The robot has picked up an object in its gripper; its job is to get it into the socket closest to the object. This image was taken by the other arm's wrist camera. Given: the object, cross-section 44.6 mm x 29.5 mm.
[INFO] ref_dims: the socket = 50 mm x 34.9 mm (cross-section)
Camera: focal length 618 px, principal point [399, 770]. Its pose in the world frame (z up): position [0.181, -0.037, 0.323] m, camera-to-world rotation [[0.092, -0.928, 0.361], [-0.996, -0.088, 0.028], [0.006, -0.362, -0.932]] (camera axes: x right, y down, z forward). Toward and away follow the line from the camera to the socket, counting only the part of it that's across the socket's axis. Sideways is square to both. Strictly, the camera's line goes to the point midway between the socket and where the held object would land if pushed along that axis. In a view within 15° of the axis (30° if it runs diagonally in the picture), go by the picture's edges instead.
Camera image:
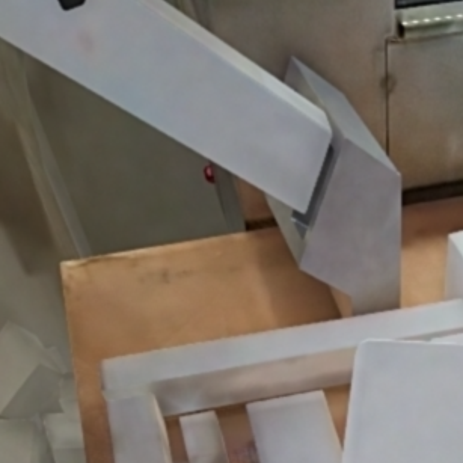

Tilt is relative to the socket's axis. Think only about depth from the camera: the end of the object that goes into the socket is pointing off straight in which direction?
Toward the camera

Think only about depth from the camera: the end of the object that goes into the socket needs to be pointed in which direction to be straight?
Away from the camera

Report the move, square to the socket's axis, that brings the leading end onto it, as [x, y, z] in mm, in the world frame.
[-3.1, 4.8, -8.7]

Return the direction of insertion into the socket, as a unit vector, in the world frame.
[0.29, -0.79, -0.54]

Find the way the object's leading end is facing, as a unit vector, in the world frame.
[0.22, -0.83, -0.52]

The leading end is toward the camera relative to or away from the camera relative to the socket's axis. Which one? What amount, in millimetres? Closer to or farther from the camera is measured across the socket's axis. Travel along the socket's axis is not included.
Hard to tell from this view: somewhere between 8.0 mm toward and 3.0 mm away. A closer look or another angle would help.

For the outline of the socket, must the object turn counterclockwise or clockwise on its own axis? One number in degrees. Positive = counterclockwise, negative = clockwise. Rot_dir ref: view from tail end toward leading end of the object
+5

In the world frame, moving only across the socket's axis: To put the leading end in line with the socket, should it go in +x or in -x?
-x
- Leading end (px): [315, 165]
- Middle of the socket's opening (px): [311, 186]
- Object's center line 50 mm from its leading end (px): [238, 116]
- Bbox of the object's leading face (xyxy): [299, 112, 333, 215]
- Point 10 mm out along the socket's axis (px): [297, 177]
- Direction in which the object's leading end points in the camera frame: [0.84, 0.06, 0.54]
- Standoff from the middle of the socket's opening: 1.7 mm
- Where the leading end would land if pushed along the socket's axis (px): [317, 167]
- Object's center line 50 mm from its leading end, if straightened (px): [240, 117]
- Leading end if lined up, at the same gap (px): [309, 184]
